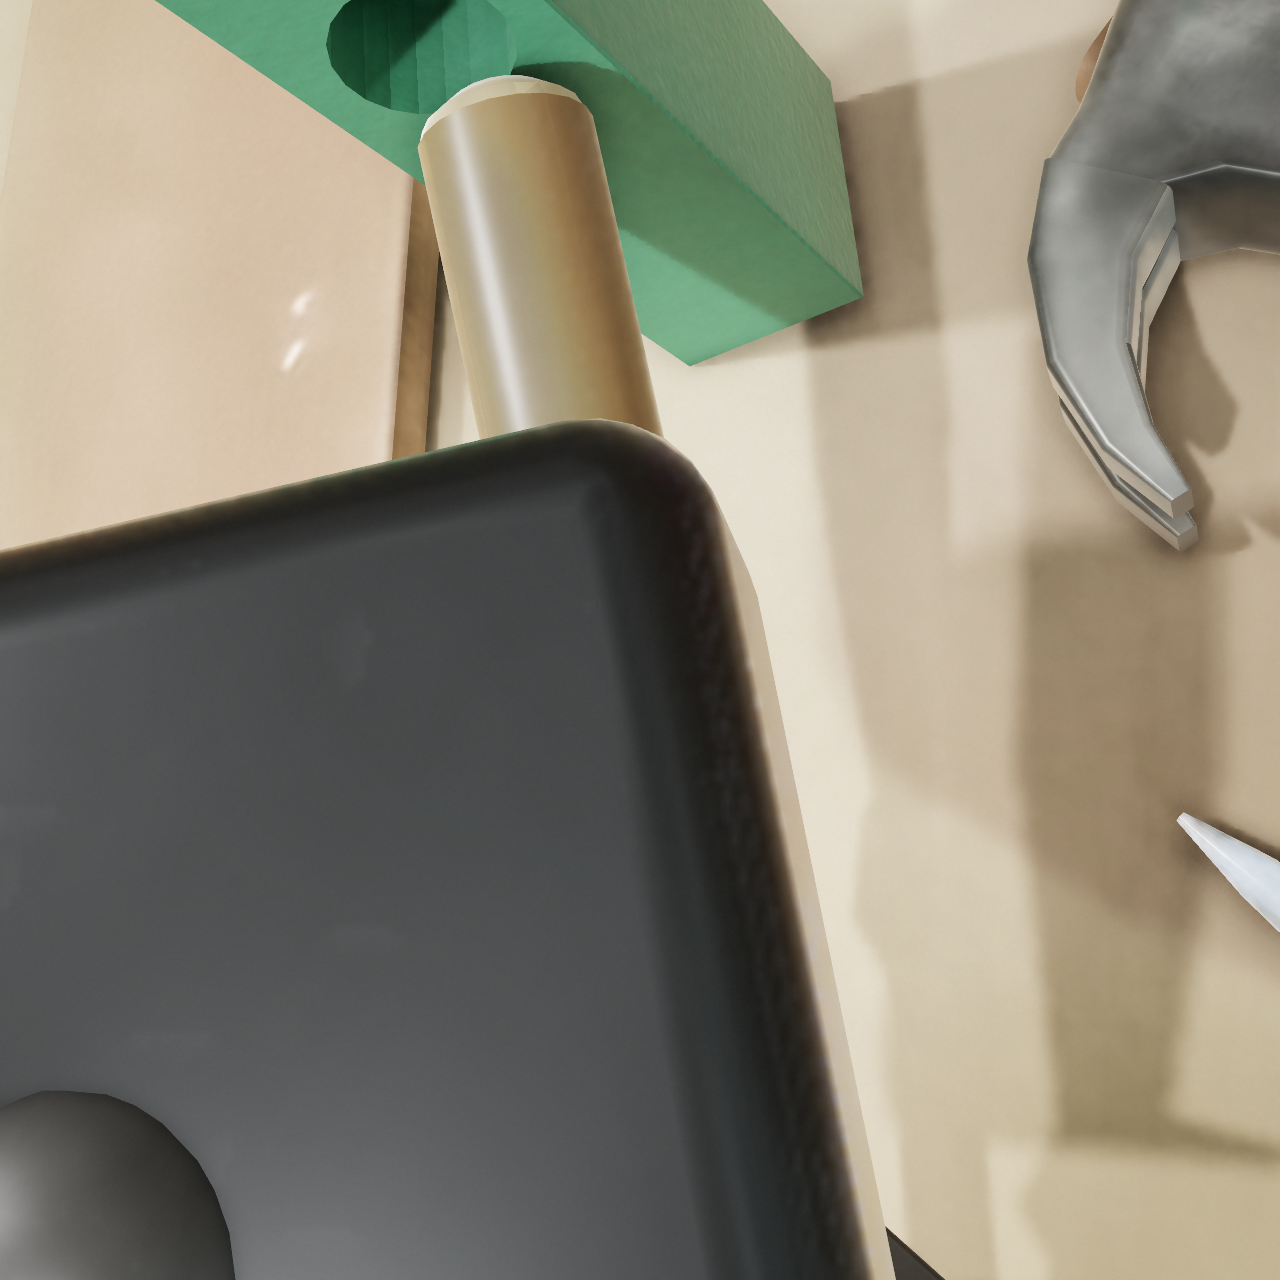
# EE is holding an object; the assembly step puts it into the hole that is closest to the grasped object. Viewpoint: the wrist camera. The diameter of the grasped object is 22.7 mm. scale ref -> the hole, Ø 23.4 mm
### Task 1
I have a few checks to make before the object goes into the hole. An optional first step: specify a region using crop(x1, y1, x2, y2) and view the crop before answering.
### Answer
crop(190, 0, 730, 540)
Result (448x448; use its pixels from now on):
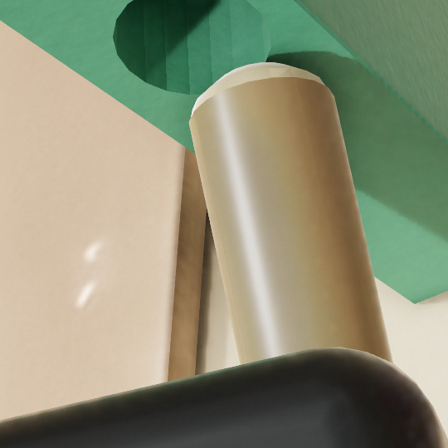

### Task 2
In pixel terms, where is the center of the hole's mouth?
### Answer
[193, 42]

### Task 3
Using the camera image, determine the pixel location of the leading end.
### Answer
[254, 80]

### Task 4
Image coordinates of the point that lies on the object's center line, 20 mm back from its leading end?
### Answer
[281, 203]

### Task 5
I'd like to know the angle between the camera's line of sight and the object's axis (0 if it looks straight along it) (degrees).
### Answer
64

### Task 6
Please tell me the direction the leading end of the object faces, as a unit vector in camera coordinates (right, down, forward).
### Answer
[-0.21, -0.97, 0.06]

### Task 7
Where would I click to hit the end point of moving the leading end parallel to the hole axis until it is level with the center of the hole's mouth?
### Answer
[253, 64]

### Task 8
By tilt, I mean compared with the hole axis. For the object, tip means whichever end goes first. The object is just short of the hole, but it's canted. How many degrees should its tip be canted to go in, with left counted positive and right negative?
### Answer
-9°

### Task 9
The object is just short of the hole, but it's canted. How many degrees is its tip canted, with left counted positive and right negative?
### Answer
+9°

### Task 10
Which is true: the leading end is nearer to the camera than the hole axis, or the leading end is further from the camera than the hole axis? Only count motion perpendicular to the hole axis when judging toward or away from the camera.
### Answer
further

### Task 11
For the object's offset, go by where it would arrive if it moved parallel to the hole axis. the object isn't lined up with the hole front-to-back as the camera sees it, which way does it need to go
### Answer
forward, toward the camera

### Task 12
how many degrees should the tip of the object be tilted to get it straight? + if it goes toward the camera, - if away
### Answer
-13°

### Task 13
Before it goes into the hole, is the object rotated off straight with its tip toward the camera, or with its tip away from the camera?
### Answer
It's rotated with its tip toward the camera.

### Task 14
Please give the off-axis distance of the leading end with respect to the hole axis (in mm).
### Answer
10.4
